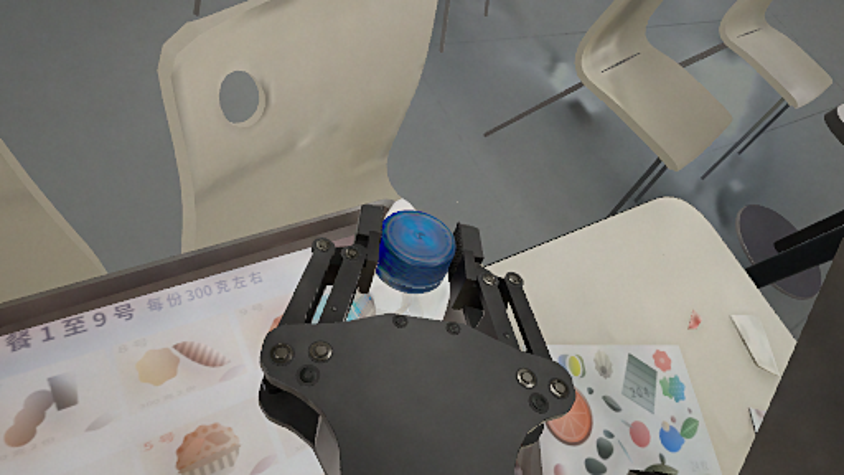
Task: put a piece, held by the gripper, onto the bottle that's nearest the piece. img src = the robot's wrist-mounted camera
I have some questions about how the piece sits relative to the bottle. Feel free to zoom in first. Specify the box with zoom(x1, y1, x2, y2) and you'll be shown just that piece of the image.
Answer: zoom(310, 200, 480, 370)
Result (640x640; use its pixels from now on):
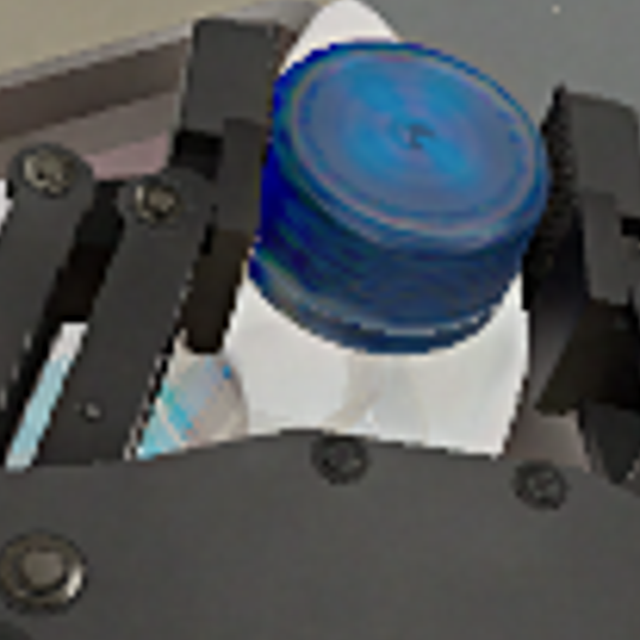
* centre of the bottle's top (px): (294, 332)
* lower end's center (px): (370, 244)
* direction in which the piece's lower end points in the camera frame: [-0.28, 0.69, 0.67]
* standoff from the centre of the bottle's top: 27.1 mm
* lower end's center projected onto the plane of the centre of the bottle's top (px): (298, 333)
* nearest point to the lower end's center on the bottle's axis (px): (365, 242)
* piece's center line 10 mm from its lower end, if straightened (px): (400, 205)

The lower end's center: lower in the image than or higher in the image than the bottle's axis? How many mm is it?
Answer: 0.0 mm

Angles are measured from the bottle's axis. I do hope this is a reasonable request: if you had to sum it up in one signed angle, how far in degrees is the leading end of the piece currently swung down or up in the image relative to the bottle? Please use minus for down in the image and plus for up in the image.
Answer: -17°

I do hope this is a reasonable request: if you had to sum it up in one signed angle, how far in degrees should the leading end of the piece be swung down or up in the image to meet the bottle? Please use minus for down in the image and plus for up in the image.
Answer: +17°
